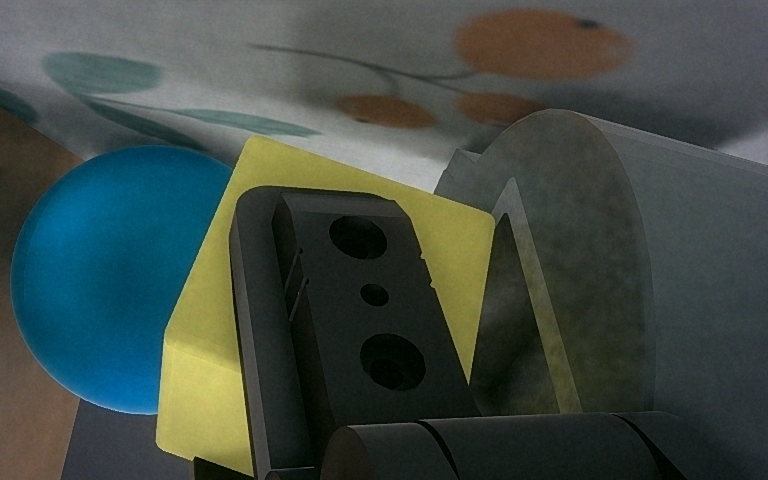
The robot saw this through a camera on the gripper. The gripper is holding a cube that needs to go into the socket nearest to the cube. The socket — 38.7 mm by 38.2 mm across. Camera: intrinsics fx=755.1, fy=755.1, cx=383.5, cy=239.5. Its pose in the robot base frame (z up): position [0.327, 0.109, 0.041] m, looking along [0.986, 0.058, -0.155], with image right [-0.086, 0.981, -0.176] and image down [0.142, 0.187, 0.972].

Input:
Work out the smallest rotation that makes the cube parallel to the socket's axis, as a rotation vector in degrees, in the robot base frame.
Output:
[-8, 1, -7]

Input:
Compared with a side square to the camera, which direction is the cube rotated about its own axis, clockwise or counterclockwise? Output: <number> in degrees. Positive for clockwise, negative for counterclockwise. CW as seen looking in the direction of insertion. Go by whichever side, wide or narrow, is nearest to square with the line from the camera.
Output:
-29

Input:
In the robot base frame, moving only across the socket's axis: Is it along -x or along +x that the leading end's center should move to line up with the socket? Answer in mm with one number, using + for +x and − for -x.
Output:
-4.4

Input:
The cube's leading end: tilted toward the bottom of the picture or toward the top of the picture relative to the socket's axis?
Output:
Down

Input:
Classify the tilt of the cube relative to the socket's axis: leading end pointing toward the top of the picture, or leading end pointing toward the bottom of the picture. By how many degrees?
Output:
8 degrees down

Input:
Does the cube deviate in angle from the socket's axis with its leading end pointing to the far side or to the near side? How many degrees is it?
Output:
7 degrees to the near side

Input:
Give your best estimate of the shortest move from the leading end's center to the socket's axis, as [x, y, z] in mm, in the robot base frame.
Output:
[-4.4, 0.8, 1.8]

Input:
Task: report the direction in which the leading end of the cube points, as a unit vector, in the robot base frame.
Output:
[0.05, 0.99, 0.14]

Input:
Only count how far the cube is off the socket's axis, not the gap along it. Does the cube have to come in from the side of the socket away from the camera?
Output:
Yes

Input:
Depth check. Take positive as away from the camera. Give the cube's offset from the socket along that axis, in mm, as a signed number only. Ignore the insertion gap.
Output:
+4.4

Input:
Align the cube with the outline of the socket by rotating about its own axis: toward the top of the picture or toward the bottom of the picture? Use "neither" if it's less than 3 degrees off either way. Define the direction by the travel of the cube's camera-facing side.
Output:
Up

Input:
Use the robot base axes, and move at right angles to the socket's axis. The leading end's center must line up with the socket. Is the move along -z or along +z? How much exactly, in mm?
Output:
1.8 mm +z

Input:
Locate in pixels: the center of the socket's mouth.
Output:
(472, 396)

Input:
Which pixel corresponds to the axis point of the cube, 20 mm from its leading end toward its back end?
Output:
(306, 331)

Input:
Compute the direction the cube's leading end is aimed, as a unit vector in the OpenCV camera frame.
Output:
[0.94, 0.33, 0.08]

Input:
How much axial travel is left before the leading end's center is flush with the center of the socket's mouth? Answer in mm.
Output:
4.1 mm

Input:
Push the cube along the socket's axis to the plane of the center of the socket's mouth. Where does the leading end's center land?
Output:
(463, 380)
